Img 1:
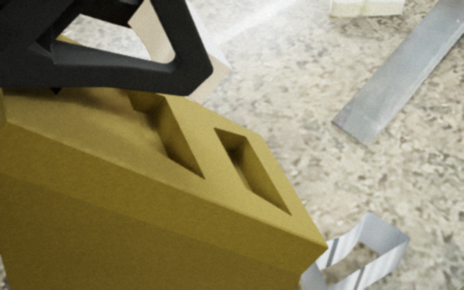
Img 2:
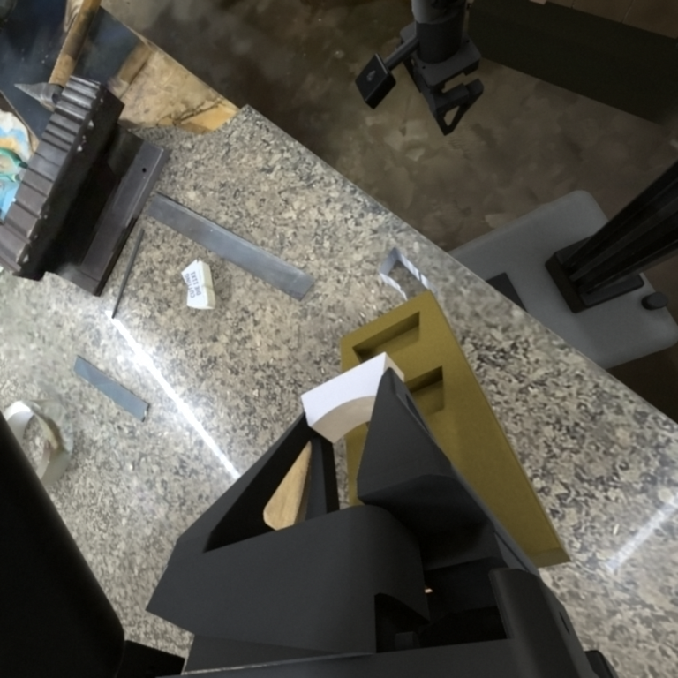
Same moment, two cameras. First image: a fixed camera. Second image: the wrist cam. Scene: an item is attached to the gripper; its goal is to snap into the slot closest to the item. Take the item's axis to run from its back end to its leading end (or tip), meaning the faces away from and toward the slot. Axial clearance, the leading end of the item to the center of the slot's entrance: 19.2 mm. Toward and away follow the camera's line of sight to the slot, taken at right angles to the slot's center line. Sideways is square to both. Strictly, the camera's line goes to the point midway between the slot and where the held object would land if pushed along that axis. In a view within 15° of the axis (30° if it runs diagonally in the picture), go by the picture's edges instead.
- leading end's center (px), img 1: (160, 58)
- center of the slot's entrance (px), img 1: (160, 124)
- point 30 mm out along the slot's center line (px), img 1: (209, 67)
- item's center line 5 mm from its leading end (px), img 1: (168, 48)
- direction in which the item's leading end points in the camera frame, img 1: [-0.63, 0.71, 0.32]
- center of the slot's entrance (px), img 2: (401, 403)
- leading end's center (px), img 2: (363, 411)
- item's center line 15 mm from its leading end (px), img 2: (345, 395)
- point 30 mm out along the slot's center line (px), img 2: (372, 371)
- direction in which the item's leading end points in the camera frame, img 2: [0.58, 0.61, 0.54]
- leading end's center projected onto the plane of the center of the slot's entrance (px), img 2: (383, 429)
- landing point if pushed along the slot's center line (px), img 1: (130, 94)

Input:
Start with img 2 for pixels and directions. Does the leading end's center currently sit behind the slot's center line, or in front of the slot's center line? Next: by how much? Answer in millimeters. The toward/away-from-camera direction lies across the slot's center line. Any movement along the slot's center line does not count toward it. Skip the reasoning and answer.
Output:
in front, 3.1 mm

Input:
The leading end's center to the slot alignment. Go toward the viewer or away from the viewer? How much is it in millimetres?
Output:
away, 3.1 mm

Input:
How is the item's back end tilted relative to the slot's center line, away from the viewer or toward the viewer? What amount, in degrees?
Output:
0°
